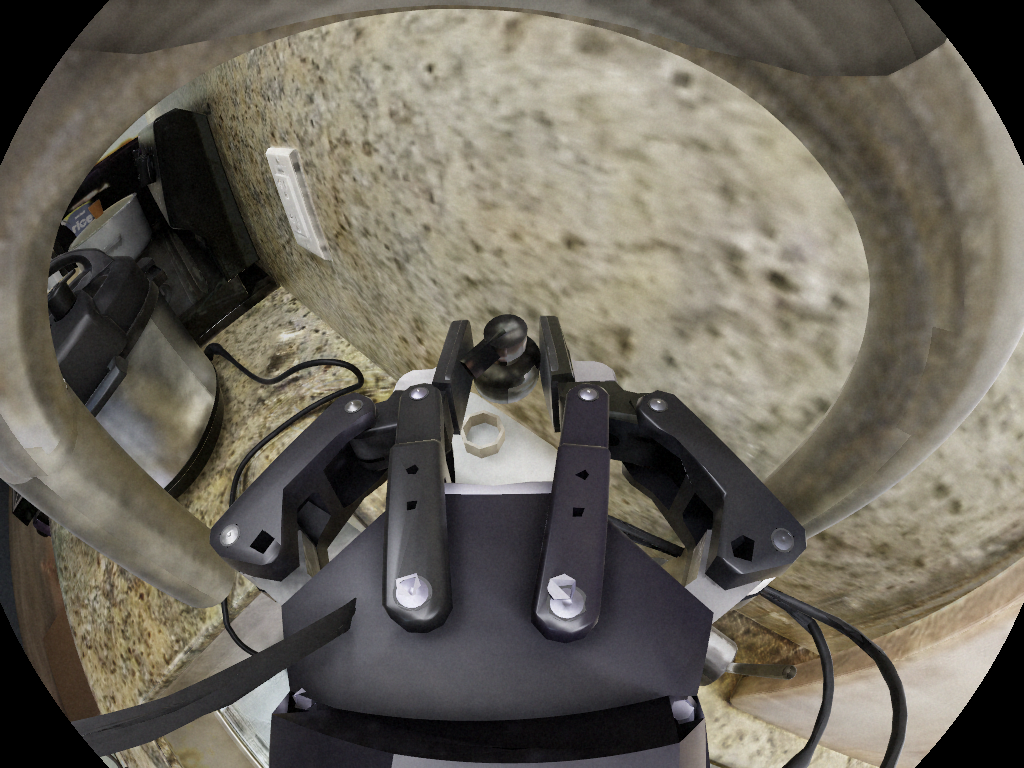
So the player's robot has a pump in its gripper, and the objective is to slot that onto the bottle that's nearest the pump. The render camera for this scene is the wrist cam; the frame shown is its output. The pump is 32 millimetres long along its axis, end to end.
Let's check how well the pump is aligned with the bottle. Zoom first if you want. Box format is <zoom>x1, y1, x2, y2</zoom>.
<zoom>430, 230, 660, 460</zoom>
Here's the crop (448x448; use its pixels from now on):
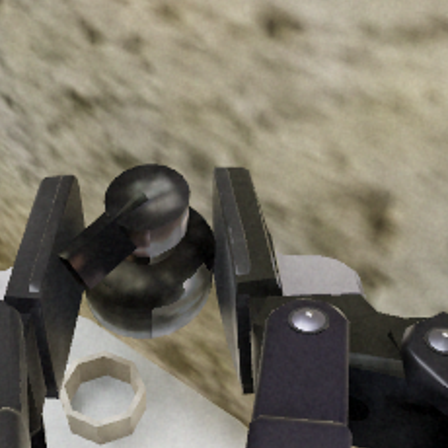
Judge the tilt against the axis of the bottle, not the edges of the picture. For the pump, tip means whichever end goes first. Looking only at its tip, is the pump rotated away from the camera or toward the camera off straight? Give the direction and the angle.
Away from the camera, 10°
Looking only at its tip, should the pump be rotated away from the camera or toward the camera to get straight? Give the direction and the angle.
Toward the camera, 10°
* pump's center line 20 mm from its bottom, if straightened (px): (146, 214)
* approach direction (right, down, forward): [0.01, 0.61, 0.79]
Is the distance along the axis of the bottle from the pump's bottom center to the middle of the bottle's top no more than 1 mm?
no
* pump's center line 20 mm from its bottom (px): (147, 229)
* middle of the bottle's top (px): (101, 387)
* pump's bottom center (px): (148, 284)
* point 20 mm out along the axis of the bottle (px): (93, 336)
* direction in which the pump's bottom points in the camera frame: [0.00, 0.46, 0.89]
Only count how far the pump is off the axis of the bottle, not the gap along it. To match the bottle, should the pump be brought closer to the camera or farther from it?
Closer
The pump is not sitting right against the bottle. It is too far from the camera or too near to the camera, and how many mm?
Too far from the camera, by 5.6 mm.
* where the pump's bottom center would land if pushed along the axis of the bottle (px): (151, 362)
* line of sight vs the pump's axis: 29°
